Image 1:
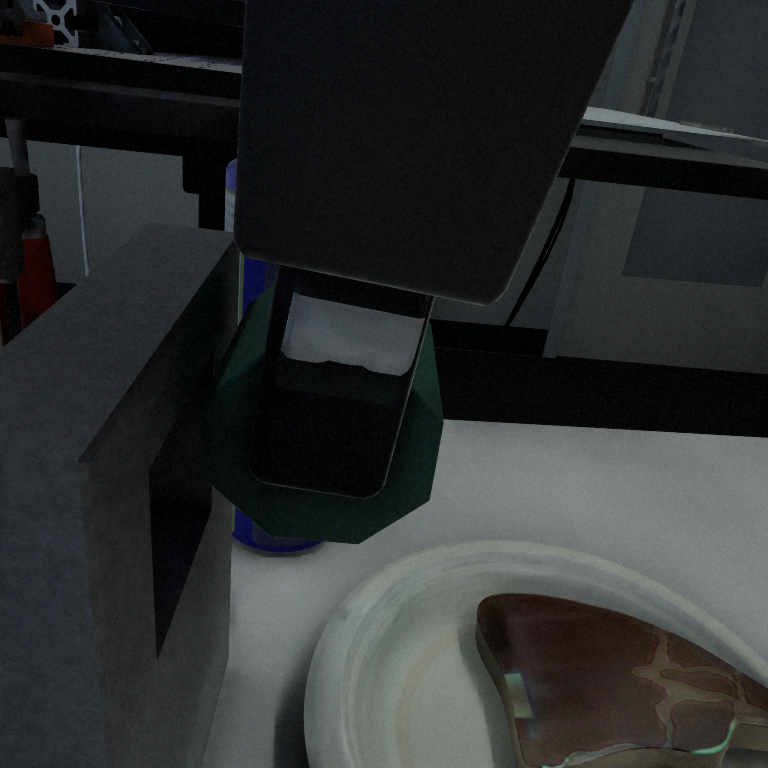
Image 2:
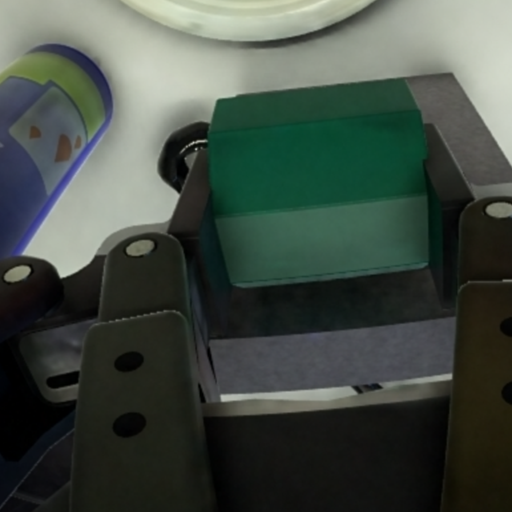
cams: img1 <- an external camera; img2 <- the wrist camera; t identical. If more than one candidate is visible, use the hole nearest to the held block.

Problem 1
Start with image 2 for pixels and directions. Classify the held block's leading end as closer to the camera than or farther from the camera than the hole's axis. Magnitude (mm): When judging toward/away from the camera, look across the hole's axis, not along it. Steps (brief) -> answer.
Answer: Image 2: leading end at (330, 256), hole at (382, 224)
Image 1: leading end at (228, 382), hole at (186, 494)
Let g be the gap along the axis, d the offset away from image 2's camera, and s the offset to the right in image 2
s ≈ -13.1 mm
In image 2 it looks -6.7 mm out along the axis: 0.81 g + 0.59 d + 0.03 s = -6.7
In image 1 it looks -21.2 mm across the axis (down is positive): 0.8 d + 0.59 s = -21.2
Solving: g = 4.5 mm, d = -16.8 mm
=> closer, 16.8 mm
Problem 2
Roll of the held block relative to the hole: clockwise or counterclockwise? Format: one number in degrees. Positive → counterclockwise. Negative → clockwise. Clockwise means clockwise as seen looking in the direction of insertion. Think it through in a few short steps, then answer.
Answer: Across its leading end, its midline runs from (242, 265) to (417, 245)
Matched to the hole, that would run from (243, 264) to (417, 246)
So it's rolled about 1° counterclockwise
=> 1
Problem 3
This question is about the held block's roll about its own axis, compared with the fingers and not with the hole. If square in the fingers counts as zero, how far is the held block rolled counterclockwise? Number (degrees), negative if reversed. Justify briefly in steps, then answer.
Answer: Across its leading end, its midline runs from (242, 265) to (417, 245)
Square in the fingers, that would run from (243, 264) to (417, 246)
So it's rolled about 1° counterclockwise
=> 1
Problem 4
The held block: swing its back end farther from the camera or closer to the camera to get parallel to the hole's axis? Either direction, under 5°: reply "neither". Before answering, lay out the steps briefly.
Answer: If it were straight, the held block would be seen about 51° from end-on
It's seen about 51° from end-on
Its back end leans 51 - 51 = 0°
=> neither
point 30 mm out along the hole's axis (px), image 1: (352, 511)
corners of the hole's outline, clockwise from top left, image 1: (213, 349), (211, 509), (156, 662), (148, 471)
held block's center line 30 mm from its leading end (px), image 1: (387, 398)
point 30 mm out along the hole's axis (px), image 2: (375, 118)
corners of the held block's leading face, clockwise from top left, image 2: (245, 240), (410, 222), (425, 272), (240, 292)
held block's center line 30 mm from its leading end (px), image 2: (316, 140)
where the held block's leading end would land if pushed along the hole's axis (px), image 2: (331, 271)
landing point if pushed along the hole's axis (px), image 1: (204, 380)
